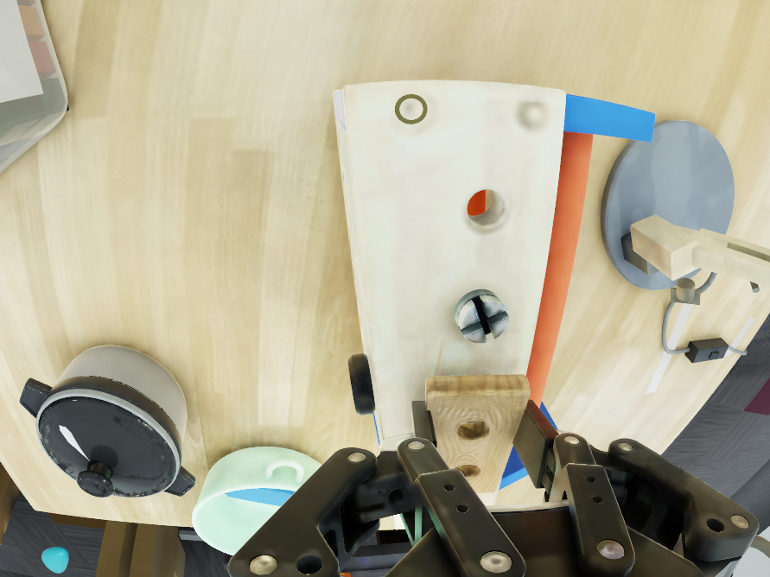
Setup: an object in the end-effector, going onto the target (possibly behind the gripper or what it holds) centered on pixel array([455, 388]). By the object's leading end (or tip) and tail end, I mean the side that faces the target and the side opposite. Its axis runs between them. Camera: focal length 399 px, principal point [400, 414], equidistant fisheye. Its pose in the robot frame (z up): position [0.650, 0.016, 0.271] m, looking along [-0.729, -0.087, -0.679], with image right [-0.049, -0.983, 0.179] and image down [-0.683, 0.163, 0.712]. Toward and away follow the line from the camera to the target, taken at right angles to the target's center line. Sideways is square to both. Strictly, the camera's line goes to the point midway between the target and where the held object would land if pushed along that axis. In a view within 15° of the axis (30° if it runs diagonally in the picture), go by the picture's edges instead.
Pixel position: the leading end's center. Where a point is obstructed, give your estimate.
[467, 437]
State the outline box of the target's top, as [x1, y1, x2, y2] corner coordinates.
[341, 83, 568, 530]
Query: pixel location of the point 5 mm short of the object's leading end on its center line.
[468, 446]
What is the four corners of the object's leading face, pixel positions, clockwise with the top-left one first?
[425, 374], [527, 372], [494, 478], [424, 481]
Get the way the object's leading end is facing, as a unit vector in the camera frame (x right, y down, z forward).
[-0.01, -0.80, 0.60]
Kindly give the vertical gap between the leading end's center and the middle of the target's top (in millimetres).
10
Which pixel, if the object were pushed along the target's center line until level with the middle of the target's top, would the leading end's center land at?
[461, 422]
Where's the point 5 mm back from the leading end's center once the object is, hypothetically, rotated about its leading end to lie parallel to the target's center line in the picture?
[470, 445]
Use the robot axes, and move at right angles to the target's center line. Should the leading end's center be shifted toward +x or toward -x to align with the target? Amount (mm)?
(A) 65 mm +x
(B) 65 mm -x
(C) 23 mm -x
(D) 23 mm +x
D
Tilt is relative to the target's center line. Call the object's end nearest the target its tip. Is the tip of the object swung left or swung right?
It's swung right.
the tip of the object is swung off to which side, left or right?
right
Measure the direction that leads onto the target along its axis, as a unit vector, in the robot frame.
[0.00, 0.00, -1.00]
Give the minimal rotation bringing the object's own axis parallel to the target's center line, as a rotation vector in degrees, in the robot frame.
[10, 7, 0]
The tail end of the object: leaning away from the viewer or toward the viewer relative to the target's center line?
away
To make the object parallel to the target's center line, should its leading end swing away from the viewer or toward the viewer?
away
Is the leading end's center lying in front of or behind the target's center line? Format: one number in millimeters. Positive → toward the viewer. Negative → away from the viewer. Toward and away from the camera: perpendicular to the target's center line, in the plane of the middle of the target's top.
-24
